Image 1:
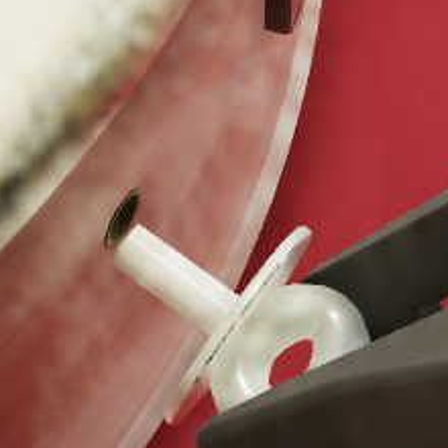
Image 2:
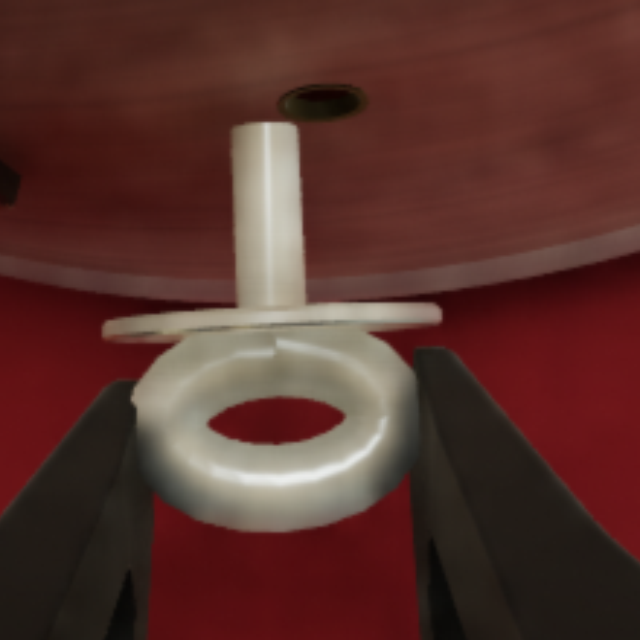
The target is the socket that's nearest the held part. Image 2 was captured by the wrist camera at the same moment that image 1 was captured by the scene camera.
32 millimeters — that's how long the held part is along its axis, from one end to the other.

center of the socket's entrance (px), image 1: (124, 219)
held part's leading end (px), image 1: (124, 244)
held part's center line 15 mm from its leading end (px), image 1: (231, 320)
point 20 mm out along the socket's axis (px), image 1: (274, 298)
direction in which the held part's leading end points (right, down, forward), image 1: [-0.81, -0.58, 0.09]
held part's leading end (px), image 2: (264, 128)
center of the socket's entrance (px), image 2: (323, 105)
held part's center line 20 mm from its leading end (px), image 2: (274, 376)
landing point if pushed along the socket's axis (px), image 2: (262, 98)
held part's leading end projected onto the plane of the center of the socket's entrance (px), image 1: (104, 233)
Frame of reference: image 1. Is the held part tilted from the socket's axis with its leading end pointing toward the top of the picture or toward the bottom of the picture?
up
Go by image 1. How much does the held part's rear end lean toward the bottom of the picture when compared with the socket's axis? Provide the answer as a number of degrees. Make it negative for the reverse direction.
+8
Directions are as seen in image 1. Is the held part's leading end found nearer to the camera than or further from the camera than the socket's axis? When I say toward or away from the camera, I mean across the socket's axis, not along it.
nearer
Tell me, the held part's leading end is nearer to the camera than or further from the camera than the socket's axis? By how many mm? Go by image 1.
5.1 mm nearer
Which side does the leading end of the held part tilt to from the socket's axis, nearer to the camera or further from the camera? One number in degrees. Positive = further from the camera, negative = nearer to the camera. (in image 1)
-9
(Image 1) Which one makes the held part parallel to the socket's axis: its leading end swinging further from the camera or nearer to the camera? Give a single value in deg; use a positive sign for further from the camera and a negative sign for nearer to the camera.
+9
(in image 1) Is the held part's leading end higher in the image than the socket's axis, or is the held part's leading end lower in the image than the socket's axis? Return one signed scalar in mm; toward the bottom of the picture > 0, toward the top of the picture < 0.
+2.5
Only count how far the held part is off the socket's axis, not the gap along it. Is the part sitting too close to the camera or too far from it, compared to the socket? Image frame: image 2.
Too close
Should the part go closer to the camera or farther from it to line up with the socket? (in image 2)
Farther
